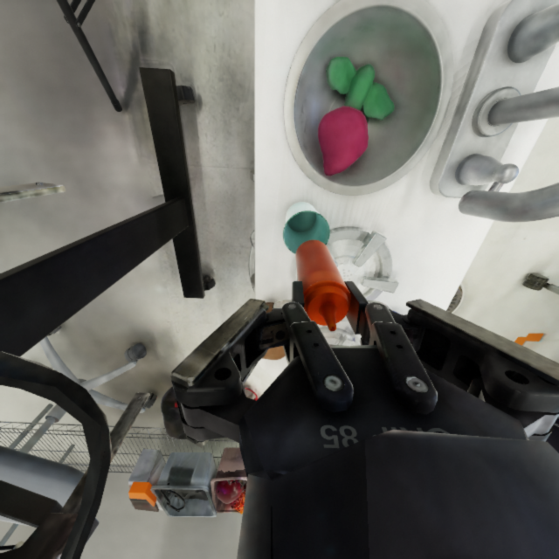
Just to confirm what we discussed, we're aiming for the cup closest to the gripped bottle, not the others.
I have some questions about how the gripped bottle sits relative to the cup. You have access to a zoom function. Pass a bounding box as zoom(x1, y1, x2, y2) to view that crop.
zoom(230, 170, 400, 340)
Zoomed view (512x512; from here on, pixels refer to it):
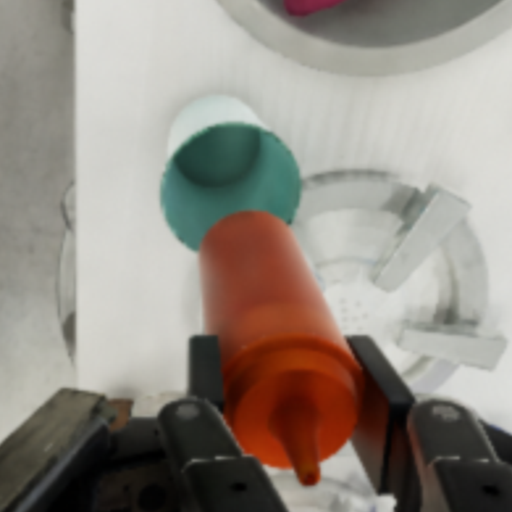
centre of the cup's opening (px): [230, 194]
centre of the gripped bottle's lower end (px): [247, 257]
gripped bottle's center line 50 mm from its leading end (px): [268, 330]
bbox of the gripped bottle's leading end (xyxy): [197, 208, 298, 301]
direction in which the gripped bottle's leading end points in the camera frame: [0.02, -0.49, 0.87]
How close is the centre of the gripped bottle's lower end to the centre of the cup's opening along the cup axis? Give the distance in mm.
Unclear at this size: roughly 0 to 13 mm. A closer look would settle it.
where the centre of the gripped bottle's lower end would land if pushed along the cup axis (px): [244, 247]
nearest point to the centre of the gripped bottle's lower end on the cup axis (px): [232, 203]
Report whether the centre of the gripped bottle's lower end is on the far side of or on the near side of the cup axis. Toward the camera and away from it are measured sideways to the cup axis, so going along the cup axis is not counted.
far side
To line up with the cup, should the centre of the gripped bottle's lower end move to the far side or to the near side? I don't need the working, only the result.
near side
